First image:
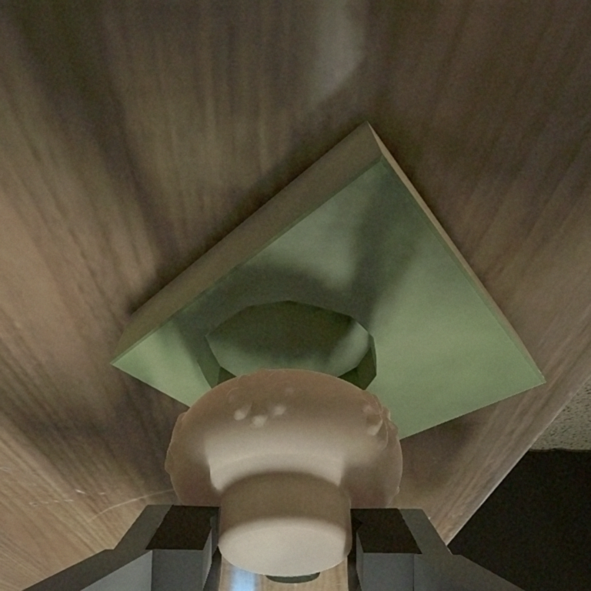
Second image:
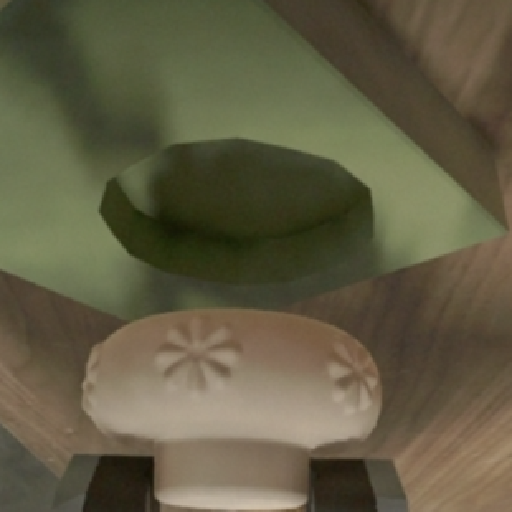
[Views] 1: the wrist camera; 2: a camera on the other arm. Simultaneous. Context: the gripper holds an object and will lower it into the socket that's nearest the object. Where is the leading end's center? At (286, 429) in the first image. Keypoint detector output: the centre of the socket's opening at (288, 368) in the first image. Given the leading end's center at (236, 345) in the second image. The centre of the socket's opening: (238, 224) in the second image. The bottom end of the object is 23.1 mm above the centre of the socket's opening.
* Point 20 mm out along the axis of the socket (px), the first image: (288, 428)
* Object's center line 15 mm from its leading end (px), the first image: (286, 490)
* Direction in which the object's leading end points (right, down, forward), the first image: [-0.01, -0.59, 0.81]
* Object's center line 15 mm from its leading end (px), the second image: (233, 429)
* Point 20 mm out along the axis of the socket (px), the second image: (234, 318)
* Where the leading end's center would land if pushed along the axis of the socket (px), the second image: (240, 237)
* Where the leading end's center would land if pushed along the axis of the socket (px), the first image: (287, 356)

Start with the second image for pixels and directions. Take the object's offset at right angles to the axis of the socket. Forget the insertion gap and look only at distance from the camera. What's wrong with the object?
Too far from the camera.

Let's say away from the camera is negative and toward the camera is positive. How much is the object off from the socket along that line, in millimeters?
-5.2 mm

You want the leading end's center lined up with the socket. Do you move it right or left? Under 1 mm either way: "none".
none

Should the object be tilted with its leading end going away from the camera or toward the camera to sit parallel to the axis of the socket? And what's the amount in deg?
4 deg away

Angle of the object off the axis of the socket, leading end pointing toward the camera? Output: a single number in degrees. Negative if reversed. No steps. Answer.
4
